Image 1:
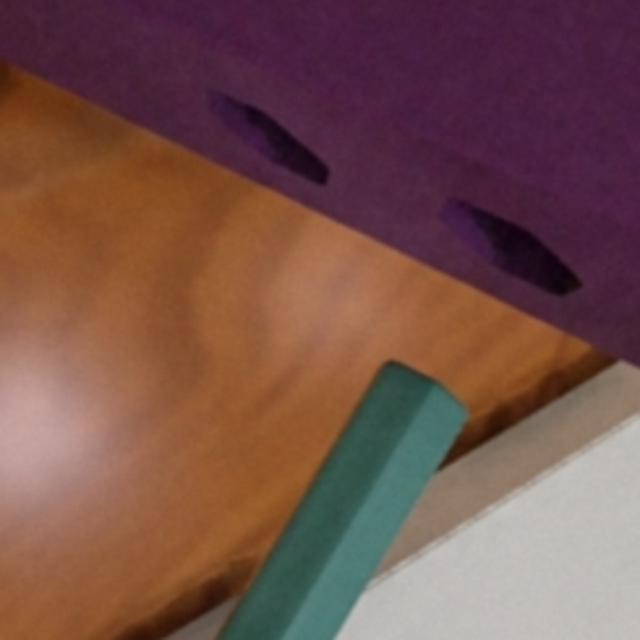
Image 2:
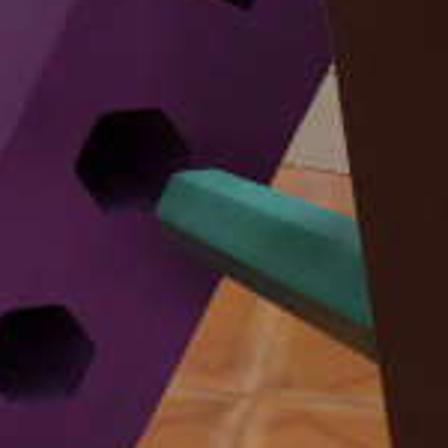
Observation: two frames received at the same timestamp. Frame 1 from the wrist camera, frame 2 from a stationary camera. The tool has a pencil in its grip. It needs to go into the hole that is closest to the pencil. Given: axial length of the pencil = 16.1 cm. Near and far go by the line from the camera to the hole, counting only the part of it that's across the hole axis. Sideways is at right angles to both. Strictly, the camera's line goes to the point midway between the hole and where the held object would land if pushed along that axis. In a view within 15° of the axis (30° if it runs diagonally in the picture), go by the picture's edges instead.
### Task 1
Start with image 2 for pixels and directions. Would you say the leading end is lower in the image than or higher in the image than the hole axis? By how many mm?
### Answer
Lower, 1 mm
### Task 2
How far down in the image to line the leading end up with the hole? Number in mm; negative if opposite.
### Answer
-1
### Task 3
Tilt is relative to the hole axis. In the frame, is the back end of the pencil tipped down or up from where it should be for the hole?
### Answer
up
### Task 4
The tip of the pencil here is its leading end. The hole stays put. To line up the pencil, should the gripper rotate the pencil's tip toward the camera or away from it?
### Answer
Rotate the tip 7° toward the camera.
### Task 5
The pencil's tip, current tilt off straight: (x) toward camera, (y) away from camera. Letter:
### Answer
y
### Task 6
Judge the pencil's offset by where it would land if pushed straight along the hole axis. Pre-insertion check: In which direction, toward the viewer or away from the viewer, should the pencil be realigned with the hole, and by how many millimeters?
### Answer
Toward the viewer, 3 mm
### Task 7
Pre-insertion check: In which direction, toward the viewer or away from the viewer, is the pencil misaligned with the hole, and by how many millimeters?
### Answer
Away from the viewer, 3 mm
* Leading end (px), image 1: (425, 387)
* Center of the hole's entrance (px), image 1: (508, 249)
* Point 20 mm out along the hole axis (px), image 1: (373, 477)
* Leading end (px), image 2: (196, 208)
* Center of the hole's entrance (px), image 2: (133, 162)
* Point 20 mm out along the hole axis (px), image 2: (217, 208)
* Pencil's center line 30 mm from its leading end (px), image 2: (334, 273)
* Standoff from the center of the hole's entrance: 12 mm
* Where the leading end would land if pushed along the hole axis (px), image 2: (149, 181)
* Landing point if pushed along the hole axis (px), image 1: (501, 257)
